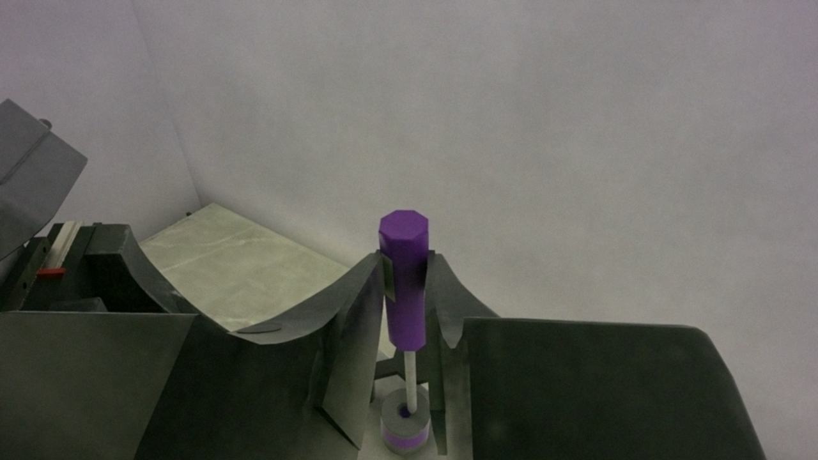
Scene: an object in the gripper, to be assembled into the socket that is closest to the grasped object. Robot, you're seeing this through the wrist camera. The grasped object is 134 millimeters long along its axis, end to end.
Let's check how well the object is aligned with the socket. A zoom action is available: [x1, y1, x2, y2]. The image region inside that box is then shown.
[360, 350, 460, 450]
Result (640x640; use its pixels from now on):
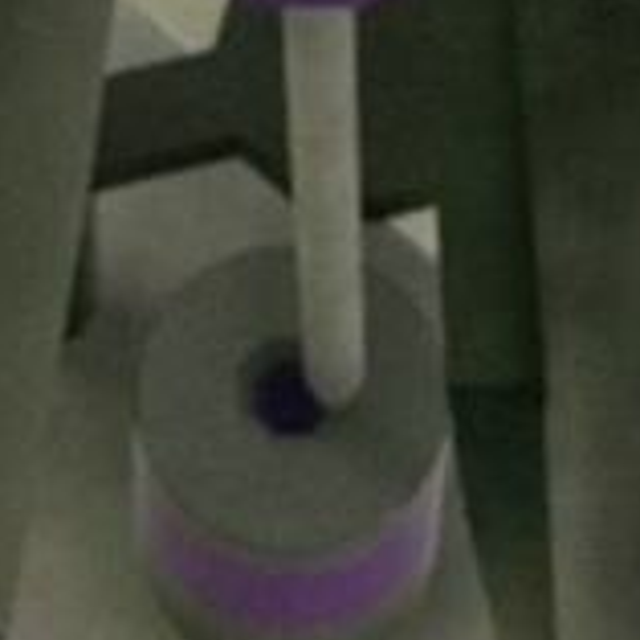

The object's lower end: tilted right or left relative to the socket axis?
Right

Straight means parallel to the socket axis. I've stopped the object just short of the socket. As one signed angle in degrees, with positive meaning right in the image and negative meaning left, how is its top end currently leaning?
-3.1°

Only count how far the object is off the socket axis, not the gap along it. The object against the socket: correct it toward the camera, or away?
away

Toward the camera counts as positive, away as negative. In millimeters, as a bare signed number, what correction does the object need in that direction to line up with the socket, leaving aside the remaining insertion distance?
-1.5

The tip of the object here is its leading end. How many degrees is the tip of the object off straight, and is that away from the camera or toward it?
2.6°, away from the camera

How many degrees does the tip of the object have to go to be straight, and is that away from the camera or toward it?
2.6°, toward the camera

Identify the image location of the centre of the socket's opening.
(293, 389)

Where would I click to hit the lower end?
(334, 394)

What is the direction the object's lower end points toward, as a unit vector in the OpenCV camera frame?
[0.03, 0.77, 0.64]

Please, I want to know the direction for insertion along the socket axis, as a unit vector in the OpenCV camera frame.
[-0.03, 0.80, 0.61]

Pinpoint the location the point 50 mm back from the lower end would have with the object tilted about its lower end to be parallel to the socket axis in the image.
(358, 46)

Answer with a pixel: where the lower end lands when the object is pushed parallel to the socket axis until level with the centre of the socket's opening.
(333, 408)
